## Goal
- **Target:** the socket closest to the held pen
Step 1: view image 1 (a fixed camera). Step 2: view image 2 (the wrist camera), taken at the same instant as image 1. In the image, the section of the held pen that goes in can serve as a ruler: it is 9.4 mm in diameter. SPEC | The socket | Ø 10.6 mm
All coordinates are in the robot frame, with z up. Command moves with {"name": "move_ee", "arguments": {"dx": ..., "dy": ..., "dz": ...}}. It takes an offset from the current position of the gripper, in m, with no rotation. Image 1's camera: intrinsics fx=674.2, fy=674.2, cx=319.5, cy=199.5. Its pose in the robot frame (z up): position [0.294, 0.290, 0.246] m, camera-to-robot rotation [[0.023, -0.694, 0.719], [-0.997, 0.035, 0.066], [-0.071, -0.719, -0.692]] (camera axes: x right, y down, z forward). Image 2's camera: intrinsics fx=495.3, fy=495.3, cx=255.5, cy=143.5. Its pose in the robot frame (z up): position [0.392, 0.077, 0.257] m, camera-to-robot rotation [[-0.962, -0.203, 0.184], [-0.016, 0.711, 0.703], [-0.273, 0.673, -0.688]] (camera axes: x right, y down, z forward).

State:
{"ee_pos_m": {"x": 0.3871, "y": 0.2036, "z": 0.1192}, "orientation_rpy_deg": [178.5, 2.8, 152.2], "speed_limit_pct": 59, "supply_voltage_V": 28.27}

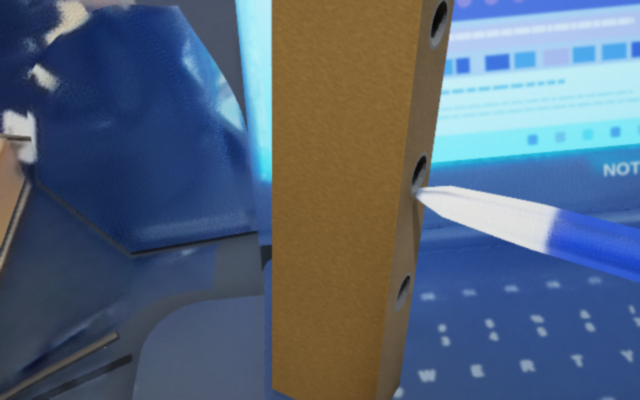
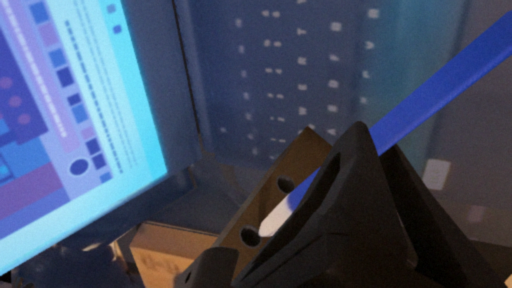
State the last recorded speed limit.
59%

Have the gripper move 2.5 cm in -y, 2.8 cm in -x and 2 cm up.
{"name": "move_ee", "arguments": {"dx": -0.0280, "dy": -0.0250, "dz": 0.0200}}

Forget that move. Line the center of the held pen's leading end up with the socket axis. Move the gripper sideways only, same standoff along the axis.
{"name": "move_ee", "arguments": {"dx": 0.0035, "dy": -0.0018, "dz": 0.0031}}
